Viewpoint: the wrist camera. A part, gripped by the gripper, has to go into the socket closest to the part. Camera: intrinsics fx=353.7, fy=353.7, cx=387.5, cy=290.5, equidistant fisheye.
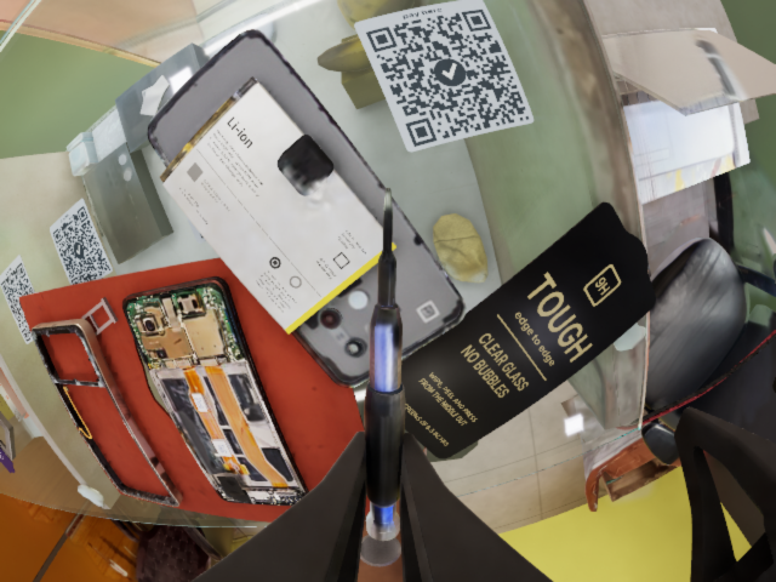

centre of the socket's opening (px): (379, 548)
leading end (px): (383, 528)
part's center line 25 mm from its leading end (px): (383, 489)
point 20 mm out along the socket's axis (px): (376, 526)
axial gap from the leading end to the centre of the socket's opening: 27 mm
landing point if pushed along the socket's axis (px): (386, 559)
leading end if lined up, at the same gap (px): (375, 517)
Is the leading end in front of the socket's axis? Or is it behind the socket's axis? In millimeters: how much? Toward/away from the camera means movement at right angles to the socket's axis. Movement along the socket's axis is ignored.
6 mm in front
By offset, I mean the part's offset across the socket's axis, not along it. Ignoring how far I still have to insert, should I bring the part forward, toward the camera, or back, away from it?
I should bring it back.
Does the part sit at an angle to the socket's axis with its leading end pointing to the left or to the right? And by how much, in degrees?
3 degrees left
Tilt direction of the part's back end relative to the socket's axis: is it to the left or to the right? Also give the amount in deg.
3 degrees right
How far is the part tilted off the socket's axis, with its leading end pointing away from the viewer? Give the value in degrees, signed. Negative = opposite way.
0
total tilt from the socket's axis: 3 degrees
